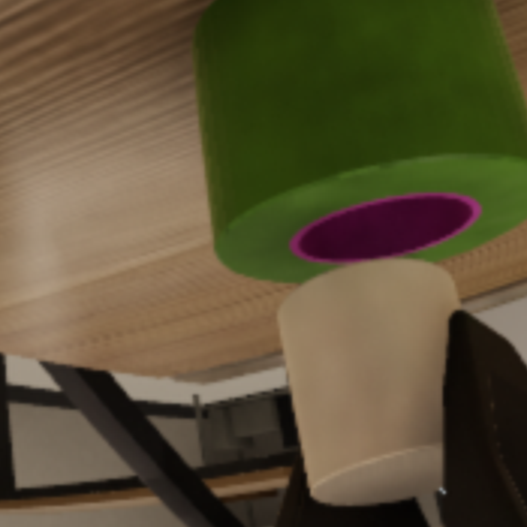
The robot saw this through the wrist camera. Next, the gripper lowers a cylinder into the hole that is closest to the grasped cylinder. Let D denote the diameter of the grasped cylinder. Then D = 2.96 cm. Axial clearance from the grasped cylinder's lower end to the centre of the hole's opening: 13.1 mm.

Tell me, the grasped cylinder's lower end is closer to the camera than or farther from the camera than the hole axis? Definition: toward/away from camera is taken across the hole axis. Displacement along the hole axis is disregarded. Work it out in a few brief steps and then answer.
Leading end at (366, 302), hole at (386, 231)
Gap along the axis ≈ 13.1 mm
Pushed straight in, it lands at (351, 228)
Its miss has a component of 10.2 px closer to the camera
Scale that way ≈ 1.78 px/mm
Offset = 10.2 / 1.78 = 5.7 mm
Final answer: Closer
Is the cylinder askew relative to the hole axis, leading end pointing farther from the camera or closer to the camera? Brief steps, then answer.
If it were straight, the cylinder would be seen about 77° from end-on
It's seen about 64° from end-on
Its tail end leans 77 - 64 = 13° closer to the camera, so its leading end points farther from the camera
Final answer: Farther
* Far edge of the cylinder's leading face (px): (375, 336)
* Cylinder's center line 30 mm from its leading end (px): (408, 475)
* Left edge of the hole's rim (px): (298, 249)
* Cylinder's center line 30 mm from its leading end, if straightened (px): (404, 481)
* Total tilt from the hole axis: 13 degrees
